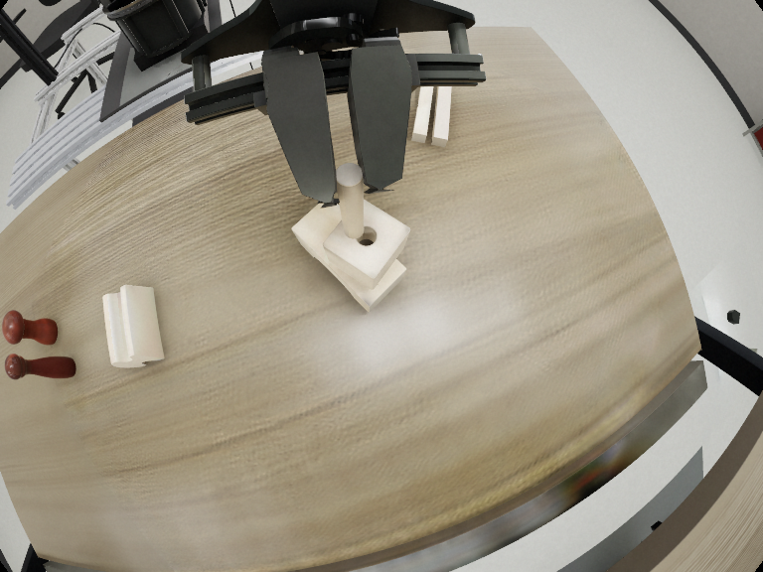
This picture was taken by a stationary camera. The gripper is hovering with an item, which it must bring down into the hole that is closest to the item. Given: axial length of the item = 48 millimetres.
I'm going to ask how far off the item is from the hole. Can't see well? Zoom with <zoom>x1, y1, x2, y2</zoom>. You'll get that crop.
<zoom>310, 170, 410, 270</zoom>
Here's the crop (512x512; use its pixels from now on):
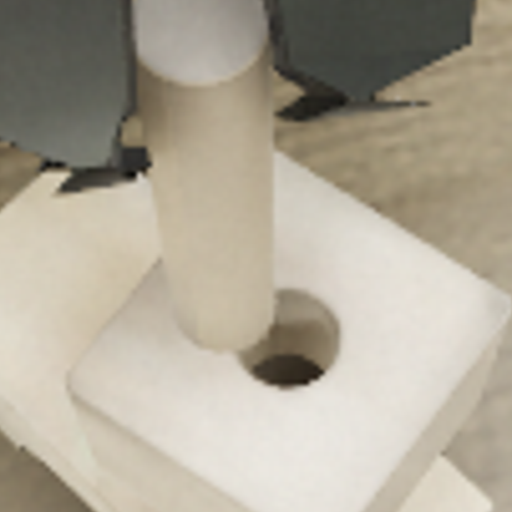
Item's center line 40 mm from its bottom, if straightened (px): [202, 99]
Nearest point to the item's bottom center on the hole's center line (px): [287, 335]
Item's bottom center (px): [224, 307]
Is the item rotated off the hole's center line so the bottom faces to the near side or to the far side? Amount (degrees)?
Near side, 2 degrees
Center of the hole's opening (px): [287, 336]
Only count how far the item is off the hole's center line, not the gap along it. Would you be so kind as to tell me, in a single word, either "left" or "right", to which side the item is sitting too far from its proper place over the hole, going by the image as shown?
left
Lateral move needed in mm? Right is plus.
5.5 mm
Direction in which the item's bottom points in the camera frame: [-0.04, 0.22, 0.97]
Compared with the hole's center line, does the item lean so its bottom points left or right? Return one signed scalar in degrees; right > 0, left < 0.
0
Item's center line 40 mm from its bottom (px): [204, 79]
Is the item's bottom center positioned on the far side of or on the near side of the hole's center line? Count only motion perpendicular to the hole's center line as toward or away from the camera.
Far side
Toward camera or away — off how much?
3.1 mm away from the camera.
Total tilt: 2 degrees
